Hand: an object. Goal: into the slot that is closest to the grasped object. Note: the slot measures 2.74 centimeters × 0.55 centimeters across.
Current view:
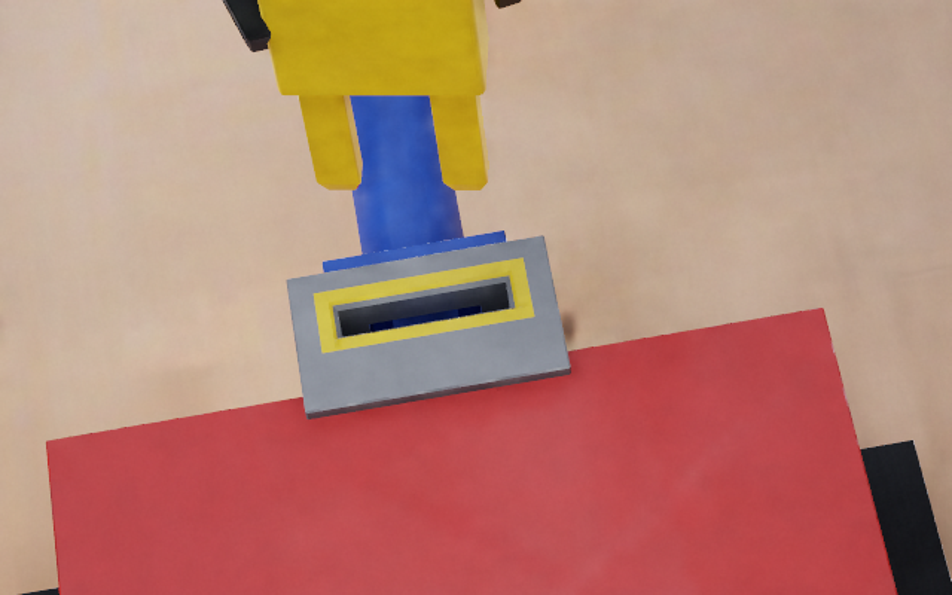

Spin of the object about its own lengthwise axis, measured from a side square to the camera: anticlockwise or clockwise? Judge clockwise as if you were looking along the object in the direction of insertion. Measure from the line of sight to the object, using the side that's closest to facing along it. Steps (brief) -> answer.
Across its bottom, its midline runs from (325, 186) to (485, 186)
Square to the camera, that would run from (325, 200) to (484, 172)
So it's rolled about 12° clockwise
=> clockwise

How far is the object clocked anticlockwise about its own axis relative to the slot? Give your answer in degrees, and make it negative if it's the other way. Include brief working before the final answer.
Across its bottom, its midline runs from (325, 186) to (485, 186)
Matched to the slot, that would run from (325, 200) to (484, 172)
So it's rolled about 12° clockwise
=> -12

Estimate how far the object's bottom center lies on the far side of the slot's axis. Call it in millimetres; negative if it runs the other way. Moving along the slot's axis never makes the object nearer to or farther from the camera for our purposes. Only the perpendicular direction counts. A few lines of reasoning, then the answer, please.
Bottom at (405, 186), slot at (423, 305)
Gap along the axis ≈ 30.0 mm
Pushed straight in, it lands at (424, 303)
Its miss has a component of 1.3 px further from the camera
Scale that way ≈ 5.03 px/mm
Offset = 1.3 / 5.03 = 0.3 mm
=> 0.3

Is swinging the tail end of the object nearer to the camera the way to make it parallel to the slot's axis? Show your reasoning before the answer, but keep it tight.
Bottom at (405, 186)
30 mm back along its center line: (386, 78)
If it were straight, that would be at (383, 58)
The difference has a component of 19.4 px nearer to the camera
At about 5.22 px/mm, that's 19.4 / 5.22 = 3.7 mm
Its tail end leans asin(3.7 / 30) = 7° that way, so its bottom points further from the camera
=> no

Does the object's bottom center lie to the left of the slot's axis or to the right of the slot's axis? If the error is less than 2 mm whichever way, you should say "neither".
neither

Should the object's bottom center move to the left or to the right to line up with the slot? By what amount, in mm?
0.3 mm left

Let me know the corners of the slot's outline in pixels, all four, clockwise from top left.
(331, 304), (508, 273), (514, 306), (337, 336)

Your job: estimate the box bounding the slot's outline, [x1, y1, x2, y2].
[331, 273, 514, 336]

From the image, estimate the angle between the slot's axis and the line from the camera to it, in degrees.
37

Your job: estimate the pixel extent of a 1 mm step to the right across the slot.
6.3

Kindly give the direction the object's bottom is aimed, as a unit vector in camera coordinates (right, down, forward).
[0.07, 0.49, 0.87]

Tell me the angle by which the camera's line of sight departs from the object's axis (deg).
32
